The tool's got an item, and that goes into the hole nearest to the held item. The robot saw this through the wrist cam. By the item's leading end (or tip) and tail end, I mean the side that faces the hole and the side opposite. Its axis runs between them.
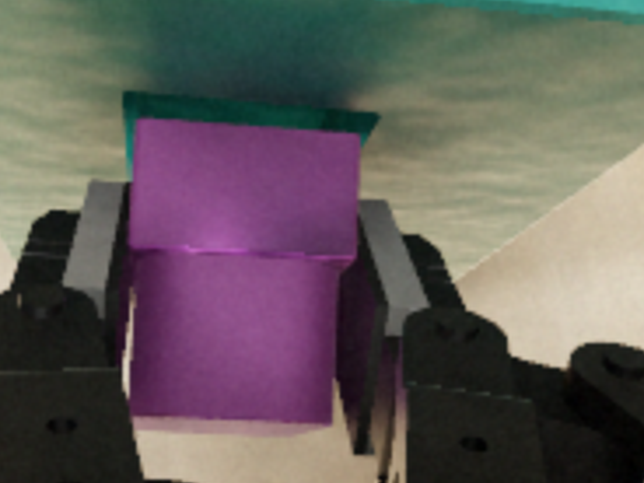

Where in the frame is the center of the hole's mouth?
(235, 172)
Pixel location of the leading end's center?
(233, 183)
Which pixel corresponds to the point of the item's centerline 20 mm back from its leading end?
(227, 306)
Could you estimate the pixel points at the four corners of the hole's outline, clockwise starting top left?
(121, 90), (383, 113), (312, 229), (130, 215)
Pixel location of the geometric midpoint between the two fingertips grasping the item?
(235, 267)
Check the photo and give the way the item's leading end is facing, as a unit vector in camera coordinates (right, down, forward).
[0.04, -0.98, 0.17]
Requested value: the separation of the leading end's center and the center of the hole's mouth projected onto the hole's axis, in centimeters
0.27 cm
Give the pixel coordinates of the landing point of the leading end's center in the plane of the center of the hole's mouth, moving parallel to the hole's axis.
(234, 167)
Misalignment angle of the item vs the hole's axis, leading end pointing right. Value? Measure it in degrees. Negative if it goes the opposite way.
-1
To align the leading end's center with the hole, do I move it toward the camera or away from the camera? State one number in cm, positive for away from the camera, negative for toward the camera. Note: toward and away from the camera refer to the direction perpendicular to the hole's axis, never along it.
0.28
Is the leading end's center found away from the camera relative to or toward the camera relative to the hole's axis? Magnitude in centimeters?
Toward, 0.28 cm
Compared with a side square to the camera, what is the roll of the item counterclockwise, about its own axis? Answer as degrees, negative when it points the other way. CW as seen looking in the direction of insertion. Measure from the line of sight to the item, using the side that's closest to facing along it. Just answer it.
-3
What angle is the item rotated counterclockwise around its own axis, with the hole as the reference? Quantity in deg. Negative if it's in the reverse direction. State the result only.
0
